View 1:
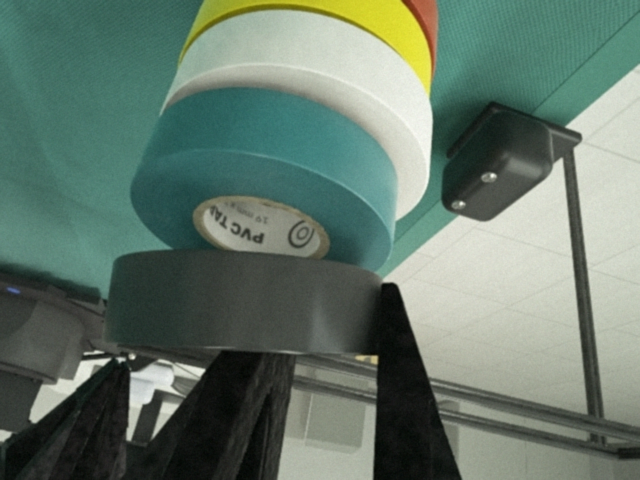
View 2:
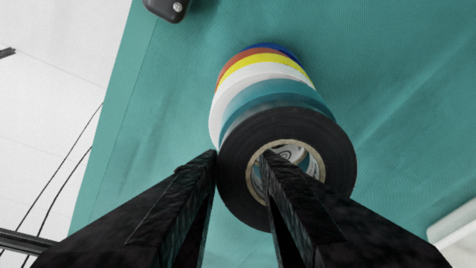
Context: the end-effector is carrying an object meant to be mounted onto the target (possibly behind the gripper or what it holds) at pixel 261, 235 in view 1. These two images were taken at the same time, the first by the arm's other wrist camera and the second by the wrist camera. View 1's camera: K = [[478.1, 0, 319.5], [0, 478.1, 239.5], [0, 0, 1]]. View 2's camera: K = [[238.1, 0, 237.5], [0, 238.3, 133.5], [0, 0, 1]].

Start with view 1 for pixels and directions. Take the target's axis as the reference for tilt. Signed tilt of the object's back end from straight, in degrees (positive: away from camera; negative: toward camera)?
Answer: +14.3°
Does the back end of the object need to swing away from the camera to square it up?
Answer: No
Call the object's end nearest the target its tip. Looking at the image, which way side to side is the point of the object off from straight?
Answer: Left
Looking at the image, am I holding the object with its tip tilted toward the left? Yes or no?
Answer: Yes
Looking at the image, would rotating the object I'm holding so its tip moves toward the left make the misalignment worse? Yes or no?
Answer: Yes
